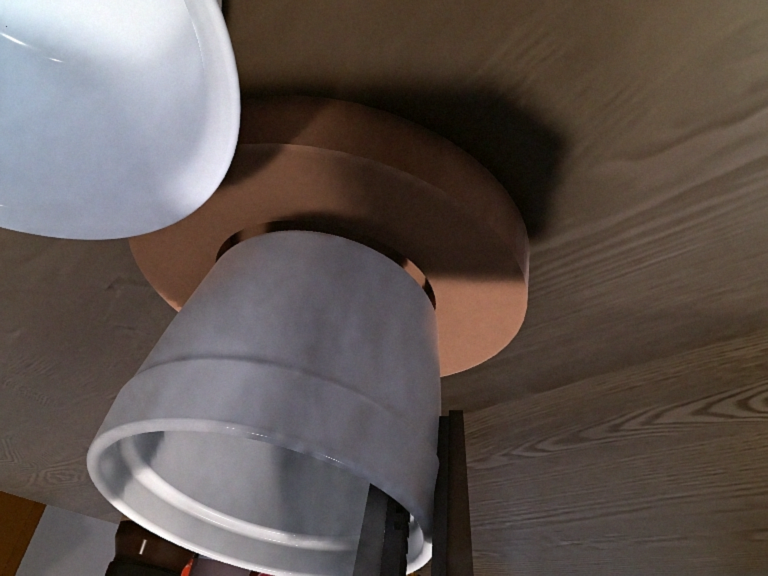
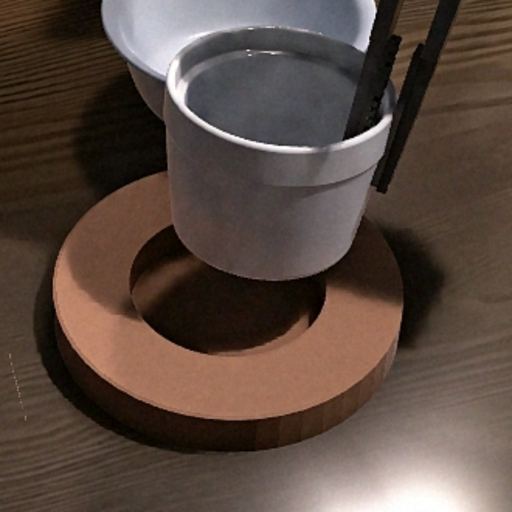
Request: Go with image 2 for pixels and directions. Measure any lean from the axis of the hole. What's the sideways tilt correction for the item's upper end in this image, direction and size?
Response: Left, 3°
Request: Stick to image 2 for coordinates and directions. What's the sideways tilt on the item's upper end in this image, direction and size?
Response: Right, 3°
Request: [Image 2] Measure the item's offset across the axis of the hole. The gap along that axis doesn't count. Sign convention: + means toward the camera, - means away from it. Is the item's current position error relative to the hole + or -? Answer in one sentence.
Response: The error is -.
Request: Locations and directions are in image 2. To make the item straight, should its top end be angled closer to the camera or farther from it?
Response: It should be angled closer to the camera.
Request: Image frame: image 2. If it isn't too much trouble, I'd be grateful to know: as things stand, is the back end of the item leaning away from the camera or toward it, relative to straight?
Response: Away
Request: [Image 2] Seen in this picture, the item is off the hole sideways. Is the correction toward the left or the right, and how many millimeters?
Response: Toward the left, 12 mm
